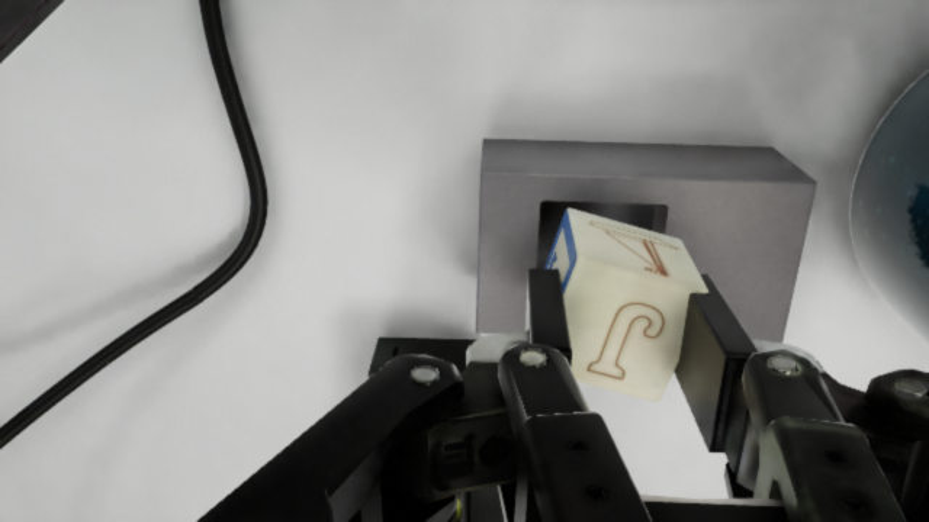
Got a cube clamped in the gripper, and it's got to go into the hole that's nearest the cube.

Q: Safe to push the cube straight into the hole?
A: Not yet. Turn the cube 15° counterclockwise, as seen from its back end. Then push it straight in.
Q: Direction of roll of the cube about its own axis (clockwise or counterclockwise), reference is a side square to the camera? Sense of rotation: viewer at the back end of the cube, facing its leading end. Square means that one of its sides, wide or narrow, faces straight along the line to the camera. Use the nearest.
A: clockwise
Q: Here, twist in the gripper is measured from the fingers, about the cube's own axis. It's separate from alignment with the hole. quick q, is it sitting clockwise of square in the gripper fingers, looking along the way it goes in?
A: yes
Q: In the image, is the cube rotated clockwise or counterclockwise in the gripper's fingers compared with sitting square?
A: clockwise
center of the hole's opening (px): [598, 260]
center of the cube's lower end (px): [603, 274]
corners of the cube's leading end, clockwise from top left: [566, 205], [682, 238], [638, 337], [529, 308]
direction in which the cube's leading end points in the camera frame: [0.05, -0.42, 0.91]
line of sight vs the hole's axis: 25°
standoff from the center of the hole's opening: 8.2 mm
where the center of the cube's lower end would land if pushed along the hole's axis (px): [599, 261]
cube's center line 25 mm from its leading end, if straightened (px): [618, 321]
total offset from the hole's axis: 0.3 mm
